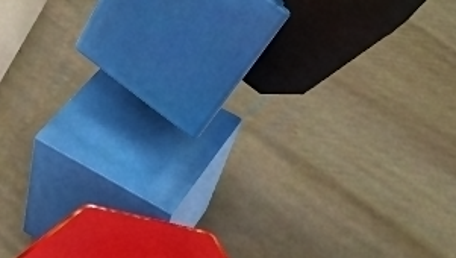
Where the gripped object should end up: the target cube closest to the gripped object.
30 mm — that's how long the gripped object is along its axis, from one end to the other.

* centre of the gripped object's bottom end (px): (165, 61)
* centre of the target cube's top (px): (142, 127)
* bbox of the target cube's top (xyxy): [32, 50, 244, 215]
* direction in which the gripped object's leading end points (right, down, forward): [-0.41, 0.53, 0.74]
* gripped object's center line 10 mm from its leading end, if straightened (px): (177, 18)
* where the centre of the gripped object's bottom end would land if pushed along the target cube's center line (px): (157, 91)
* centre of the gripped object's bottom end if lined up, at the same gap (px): (150, 97)
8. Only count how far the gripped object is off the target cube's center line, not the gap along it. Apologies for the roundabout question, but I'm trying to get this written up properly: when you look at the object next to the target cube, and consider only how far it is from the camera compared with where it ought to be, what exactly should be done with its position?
Move it closer to the camera
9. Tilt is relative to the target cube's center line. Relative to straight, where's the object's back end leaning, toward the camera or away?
It's leaning away from the camera.
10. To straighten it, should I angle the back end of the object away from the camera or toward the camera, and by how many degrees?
Toward the camera, 4 degrees
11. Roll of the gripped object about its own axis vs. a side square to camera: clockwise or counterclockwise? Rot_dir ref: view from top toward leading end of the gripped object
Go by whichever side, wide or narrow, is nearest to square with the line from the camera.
clockwise
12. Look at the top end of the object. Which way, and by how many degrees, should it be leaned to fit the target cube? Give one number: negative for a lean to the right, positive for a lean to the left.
+15°
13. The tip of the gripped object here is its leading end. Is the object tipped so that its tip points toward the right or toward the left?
Its tip points toward the left.
